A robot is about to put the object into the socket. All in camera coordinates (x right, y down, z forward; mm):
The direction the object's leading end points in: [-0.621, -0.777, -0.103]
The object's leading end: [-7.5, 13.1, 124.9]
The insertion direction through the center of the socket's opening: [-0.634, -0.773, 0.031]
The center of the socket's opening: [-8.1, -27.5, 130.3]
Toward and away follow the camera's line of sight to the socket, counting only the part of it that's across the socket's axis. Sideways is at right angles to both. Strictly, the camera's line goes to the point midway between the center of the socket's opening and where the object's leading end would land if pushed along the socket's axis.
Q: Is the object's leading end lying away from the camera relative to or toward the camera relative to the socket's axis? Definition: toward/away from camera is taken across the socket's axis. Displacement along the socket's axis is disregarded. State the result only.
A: Toward
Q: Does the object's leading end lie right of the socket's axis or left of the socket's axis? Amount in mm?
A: 25.3 mm left
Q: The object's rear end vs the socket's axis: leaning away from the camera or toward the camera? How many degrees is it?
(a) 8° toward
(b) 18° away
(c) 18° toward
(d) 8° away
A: d
